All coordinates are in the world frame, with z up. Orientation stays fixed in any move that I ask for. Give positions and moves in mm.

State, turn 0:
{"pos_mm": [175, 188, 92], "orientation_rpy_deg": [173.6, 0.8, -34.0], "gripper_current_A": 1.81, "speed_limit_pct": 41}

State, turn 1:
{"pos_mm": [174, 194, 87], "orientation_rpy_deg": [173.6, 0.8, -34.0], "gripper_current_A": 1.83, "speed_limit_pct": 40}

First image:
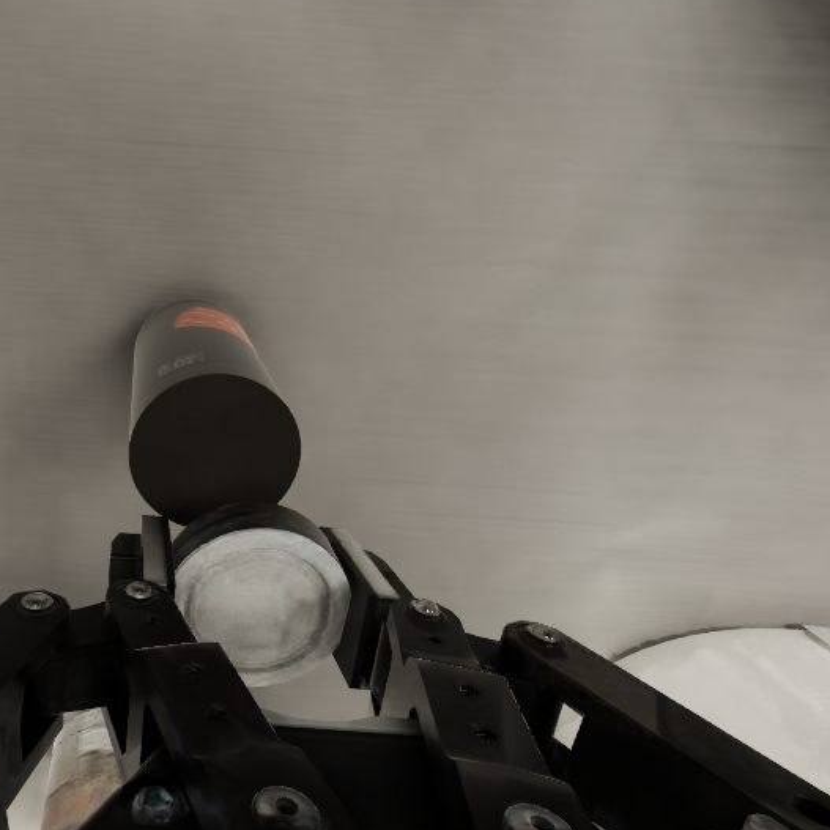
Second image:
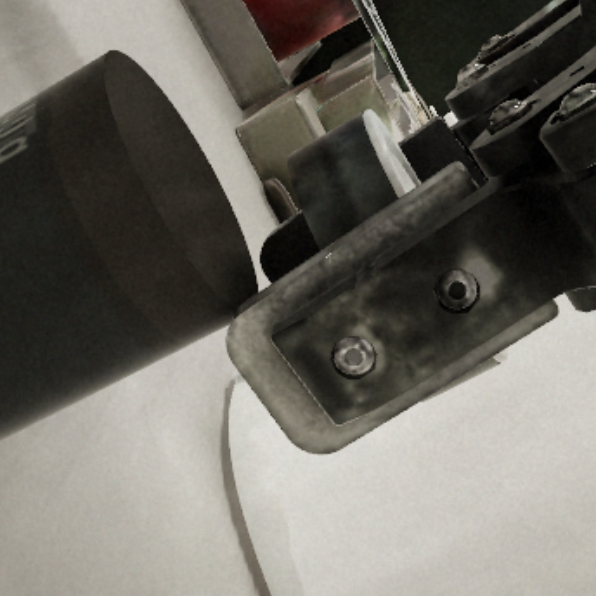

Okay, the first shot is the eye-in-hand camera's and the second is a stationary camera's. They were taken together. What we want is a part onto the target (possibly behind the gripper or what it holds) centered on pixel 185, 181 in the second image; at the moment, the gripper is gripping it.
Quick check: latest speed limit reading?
40%
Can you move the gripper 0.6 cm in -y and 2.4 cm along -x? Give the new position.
[150, 188, 87]
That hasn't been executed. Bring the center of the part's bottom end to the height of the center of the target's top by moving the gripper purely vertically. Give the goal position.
[174, 194, 74]
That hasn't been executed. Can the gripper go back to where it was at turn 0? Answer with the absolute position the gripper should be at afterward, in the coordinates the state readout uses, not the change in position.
[175, 188, 92]
